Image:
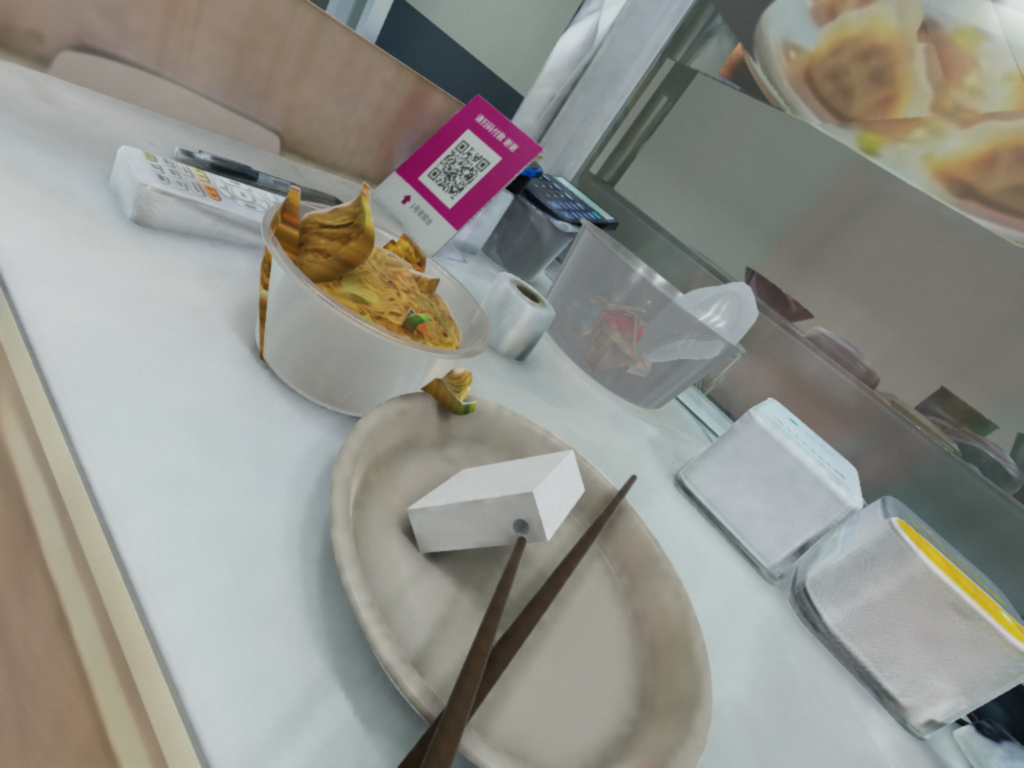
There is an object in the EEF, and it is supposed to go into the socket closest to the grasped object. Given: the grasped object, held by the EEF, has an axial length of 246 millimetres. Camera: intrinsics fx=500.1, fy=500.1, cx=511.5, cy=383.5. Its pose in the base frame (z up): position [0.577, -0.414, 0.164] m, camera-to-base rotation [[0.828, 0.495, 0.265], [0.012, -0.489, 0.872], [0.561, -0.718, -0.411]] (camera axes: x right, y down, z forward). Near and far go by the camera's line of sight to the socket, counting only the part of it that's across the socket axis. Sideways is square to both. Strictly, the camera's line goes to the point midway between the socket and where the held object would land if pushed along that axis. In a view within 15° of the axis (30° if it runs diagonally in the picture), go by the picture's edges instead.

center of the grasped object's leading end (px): x=522, y=539
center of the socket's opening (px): x=520, y=527
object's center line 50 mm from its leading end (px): x=489, y=626
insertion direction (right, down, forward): [0.41, -0.19, 0.89]
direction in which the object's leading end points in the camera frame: [0.21, -0.20, 0.96]
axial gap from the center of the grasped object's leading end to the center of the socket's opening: 1.6 mm
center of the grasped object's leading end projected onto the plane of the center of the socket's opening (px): x=524, y=537
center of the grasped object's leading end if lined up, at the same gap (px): x=519, y=529
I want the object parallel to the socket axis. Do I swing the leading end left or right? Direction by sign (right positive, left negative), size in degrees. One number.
10
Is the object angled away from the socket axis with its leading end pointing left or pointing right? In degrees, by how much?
left, 10 degrees
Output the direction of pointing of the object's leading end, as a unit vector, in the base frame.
[0.33, 0.94, -0.13]
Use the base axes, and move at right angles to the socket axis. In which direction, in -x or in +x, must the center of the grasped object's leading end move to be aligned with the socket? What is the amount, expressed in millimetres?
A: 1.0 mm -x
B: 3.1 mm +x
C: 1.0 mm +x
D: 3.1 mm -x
D
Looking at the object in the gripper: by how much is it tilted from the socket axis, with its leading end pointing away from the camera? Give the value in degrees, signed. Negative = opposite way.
7
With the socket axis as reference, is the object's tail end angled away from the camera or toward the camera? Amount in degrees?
toward, 7 degrees
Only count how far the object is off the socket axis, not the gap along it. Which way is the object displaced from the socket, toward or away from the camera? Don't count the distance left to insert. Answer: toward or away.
away
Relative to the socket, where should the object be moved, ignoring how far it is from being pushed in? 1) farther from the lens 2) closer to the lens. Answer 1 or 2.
2
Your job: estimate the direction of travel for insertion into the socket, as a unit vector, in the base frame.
[0.48, 0.88, 0.00]
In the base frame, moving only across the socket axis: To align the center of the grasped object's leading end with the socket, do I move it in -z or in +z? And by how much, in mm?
+z, 2.2 mm
